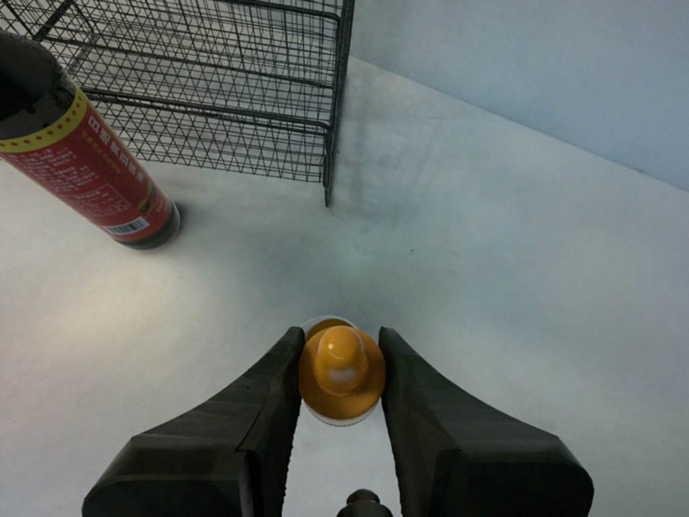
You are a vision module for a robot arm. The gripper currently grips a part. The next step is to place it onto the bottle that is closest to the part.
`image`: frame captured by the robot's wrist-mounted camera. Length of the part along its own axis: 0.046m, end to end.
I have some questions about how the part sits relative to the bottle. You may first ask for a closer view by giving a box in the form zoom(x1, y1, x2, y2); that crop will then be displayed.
zoom(230, 260, 450, 480)
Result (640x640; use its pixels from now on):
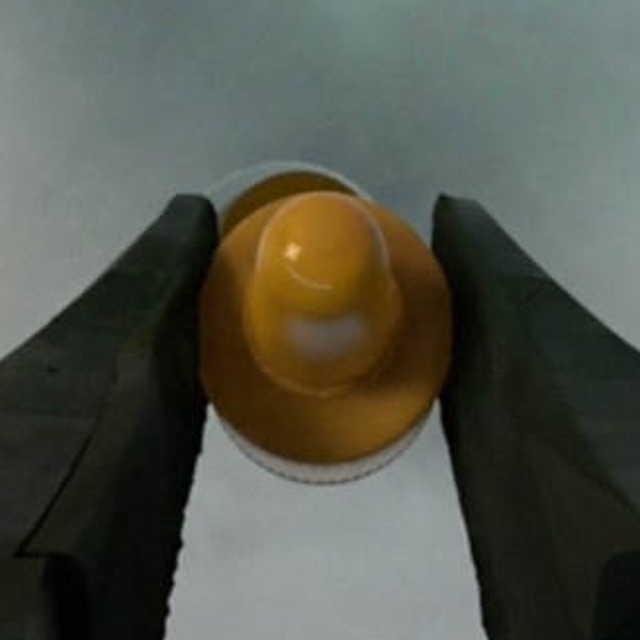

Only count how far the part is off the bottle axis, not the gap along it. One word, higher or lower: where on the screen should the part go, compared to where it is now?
higher

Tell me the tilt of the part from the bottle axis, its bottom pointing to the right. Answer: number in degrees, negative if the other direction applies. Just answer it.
4

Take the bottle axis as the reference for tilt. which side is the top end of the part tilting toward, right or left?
left

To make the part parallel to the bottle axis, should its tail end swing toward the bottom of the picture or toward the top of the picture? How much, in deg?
down, 11°

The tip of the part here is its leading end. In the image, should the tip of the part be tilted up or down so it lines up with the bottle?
up

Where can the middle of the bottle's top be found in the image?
x=300, y=253

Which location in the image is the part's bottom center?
x=323, y=351

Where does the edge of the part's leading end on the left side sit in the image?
x=205, y=353

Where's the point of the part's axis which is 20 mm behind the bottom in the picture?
x=323, y=313

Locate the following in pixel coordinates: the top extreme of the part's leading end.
x=324, y=235

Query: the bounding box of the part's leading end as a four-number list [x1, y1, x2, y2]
[205, 235, 441, 486]

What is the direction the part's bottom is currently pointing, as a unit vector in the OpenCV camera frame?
[-0.01, 0.55, 0.83]

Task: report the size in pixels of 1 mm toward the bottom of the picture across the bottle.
6.9

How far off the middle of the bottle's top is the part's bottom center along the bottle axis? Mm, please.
Hard to tell when looking along the axis: roughly 8 to 23 mm. A look from the side would help.

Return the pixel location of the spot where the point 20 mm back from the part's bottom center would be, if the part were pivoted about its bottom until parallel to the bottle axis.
x=337, y=350
